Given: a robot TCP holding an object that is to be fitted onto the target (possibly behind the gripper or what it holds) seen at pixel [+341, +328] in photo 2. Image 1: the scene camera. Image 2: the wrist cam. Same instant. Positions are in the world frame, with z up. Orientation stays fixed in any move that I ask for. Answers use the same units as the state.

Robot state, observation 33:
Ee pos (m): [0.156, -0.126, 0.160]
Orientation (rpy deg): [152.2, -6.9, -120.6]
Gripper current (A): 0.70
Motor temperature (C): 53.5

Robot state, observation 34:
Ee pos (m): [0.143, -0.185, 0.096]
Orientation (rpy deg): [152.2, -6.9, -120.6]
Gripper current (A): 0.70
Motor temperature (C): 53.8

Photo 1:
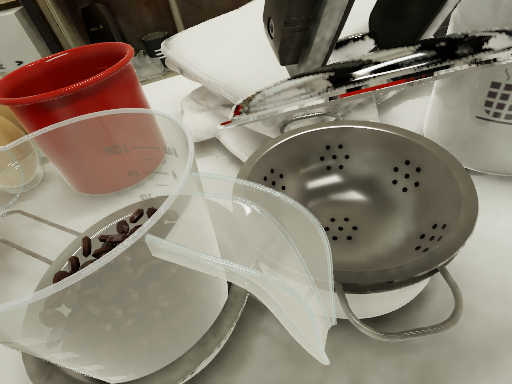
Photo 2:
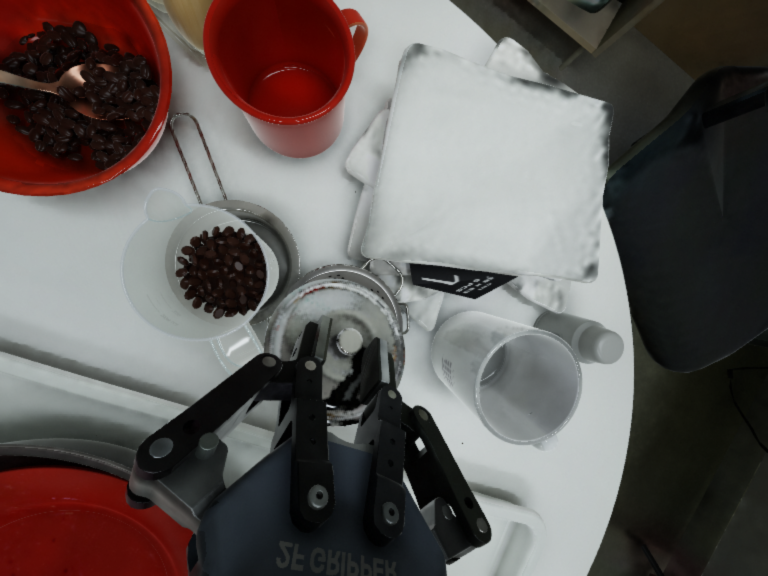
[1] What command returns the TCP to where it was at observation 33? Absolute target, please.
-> [0.156, -0.126, 0.160]
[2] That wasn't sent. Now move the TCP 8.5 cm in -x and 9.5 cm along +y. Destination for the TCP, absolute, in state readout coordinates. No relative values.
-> [0.058, -0.090, 0.096]
